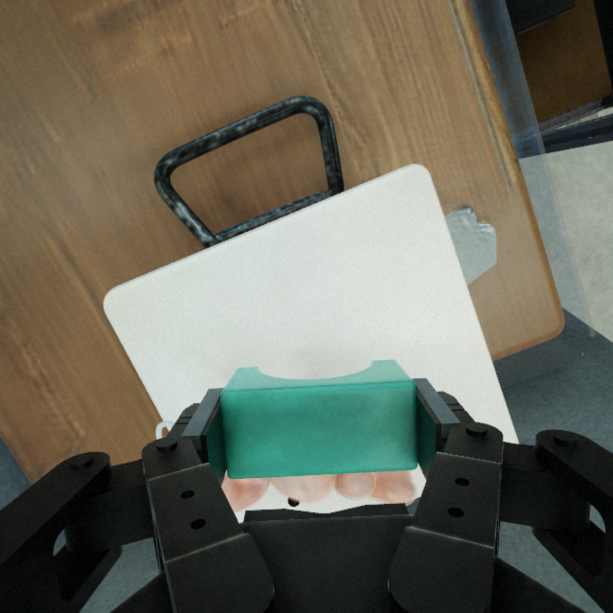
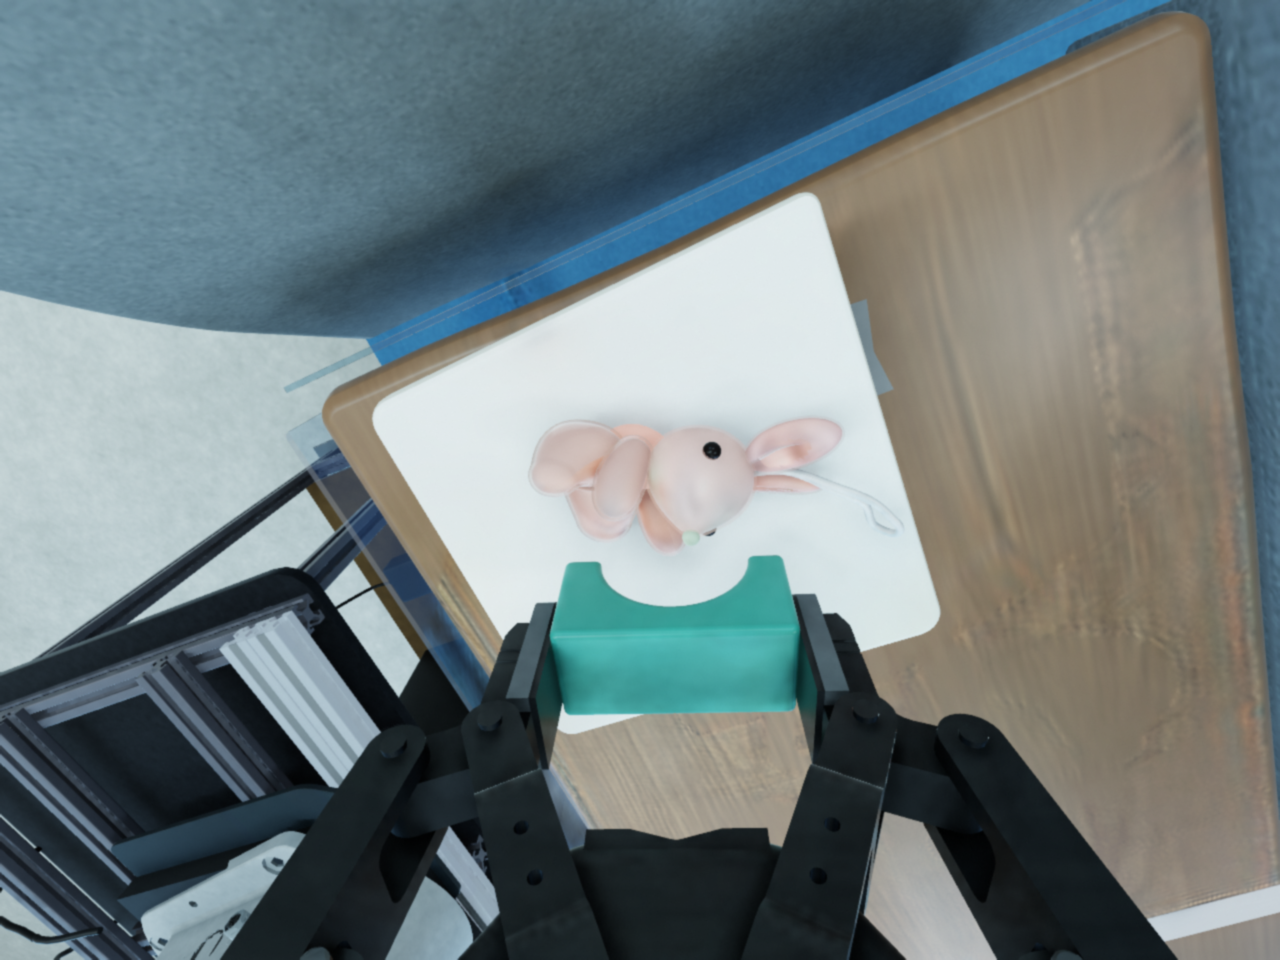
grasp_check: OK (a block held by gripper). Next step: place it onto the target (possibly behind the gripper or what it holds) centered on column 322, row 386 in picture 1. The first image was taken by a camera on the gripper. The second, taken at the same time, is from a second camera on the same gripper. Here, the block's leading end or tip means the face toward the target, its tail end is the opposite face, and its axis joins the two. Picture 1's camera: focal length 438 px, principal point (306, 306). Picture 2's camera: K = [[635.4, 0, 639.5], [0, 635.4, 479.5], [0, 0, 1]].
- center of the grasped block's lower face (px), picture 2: (675, 596)
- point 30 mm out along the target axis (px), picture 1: (326, 418)
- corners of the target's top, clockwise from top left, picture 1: (94, 297), (425, 157), (527, 466), (241, 568)
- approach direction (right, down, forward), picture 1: [-0.01, -0.23, 0.97]
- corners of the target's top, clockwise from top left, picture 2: (351, 397), (816, 189), (946, 629), (562, 741)

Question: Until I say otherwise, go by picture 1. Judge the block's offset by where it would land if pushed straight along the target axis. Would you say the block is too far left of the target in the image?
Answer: Yes
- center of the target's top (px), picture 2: (664, 519)

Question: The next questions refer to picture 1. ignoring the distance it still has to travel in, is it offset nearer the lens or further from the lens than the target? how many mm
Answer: nearer the lens, 8.9 mm

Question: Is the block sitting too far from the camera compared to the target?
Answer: No

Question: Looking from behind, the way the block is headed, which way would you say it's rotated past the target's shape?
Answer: Clockwise.
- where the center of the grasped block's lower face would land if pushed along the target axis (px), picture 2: (675, 542)
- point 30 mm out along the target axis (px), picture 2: (663, 566)
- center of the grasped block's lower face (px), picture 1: (317, 400)
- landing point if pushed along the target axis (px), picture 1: (315, 368)
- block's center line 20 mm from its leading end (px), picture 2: (675, 646)

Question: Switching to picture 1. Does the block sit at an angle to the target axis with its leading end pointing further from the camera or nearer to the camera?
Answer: further

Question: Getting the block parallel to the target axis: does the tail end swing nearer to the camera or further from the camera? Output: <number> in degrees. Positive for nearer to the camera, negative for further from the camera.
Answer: -7
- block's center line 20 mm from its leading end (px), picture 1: (319, 420)

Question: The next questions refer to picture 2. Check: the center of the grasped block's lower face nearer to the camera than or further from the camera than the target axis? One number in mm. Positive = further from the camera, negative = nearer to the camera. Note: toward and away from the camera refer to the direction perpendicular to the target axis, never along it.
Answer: 8.5

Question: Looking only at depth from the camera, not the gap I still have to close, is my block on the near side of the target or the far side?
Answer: It's on the far side.
